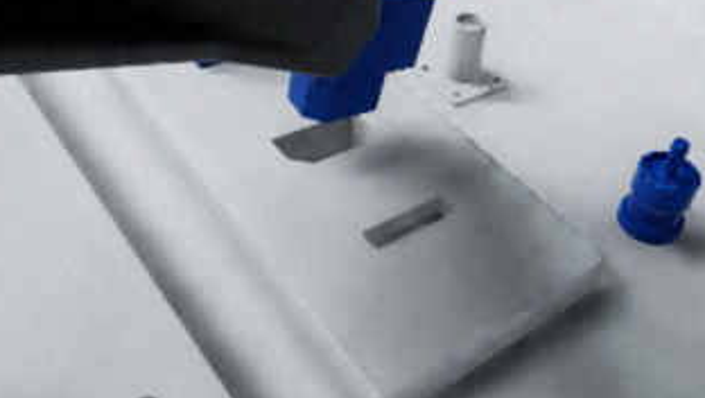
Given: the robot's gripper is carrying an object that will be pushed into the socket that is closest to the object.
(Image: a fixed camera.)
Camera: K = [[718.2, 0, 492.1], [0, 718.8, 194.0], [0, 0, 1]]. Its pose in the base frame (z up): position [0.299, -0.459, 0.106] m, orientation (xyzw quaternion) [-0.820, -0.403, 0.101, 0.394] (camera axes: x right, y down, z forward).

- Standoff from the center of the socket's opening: 9 mm
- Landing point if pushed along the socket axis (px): (338, 140)
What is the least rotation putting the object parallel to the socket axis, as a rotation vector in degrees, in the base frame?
[5, -9, 0]
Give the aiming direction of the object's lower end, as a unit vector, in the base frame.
[-0.15, -0.09, -0.98]
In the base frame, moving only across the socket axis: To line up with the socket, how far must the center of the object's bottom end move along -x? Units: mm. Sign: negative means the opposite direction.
2
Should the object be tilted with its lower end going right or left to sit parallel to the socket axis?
Right
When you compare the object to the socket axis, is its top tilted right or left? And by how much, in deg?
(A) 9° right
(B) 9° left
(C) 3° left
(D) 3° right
A
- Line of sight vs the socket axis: 51°
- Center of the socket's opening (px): (327, 138)
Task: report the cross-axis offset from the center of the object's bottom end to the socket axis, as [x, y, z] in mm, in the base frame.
[-1.6, -1.5, 0.0]
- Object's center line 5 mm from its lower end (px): (343, 81)
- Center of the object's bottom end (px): (338, 102)
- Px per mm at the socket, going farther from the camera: 3.2
